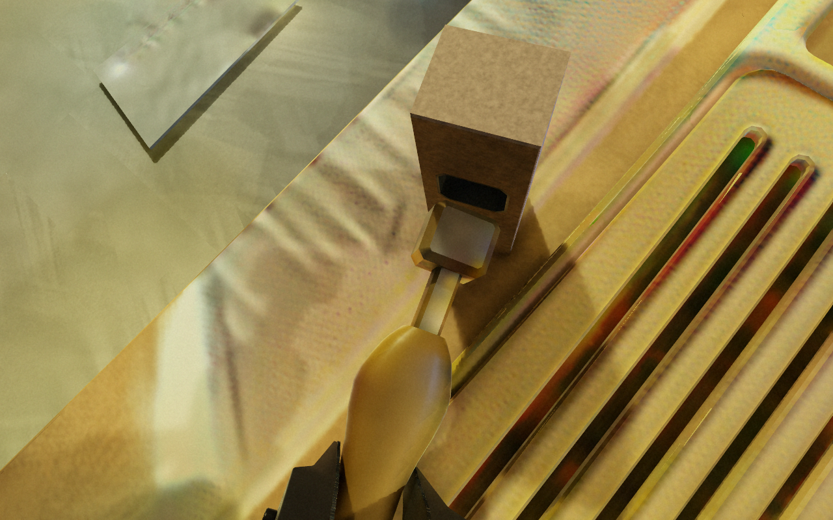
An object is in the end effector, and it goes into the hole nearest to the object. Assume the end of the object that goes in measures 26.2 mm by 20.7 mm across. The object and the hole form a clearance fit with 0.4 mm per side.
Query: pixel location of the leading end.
(464, 215)
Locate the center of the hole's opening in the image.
(472, 194)
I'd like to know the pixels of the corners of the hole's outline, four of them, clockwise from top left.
(437, 172), (507, 191), (503, 213), (440, 195)
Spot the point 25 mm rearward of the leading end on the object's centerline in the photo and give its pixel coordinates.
(444, 276)
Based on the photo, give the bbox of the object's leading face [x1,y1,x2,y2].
[431, 196, 500, 231]
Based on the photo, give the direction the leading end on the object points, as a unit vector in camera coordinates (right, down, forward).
[0.32, -0.92, 0.23]
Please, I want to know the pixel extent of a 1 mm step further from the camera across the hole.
1.0
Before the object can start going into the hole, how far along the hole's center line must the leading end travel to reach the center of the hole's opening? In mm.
11.0 mm
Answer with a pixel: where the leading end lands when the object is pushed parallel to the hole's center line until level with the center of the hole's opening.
(473, 189)
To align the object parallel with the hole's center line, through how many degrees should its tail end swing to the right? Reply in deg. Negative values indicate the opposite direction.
-0.7
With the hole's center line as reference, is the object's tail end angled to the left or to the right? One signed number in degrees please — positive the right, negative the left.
+0.7
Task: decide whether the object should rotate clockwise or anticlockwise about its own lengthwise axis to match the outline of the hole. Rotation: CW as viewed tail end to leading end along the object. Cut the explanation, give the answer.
anticlockwise
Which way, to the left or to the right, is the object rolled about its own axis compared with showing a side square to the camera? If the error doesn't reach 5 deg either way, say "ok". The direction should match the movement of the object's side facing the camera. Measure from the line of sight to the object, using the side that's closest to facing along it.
right
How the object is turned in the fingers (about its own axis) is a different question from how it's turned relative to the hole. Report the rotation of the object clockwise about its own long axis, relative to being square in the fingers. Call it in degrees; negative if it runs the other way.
+0.8
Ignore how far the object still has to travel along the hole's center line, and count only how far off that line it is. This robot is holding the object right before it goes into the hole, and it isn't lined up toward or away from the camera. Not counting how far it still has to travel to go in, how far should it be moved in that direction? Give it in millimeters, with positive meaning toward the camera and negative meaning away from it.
-4.8 mm
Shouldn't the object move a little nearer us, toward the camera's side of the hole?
No
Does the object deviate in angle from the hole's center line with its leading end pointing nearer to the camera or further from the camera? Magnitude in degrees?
0.5 deg nearer
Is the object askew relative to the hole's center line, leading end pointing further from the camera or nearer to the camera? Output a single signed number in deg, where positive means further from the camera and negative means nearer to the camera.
-0.5
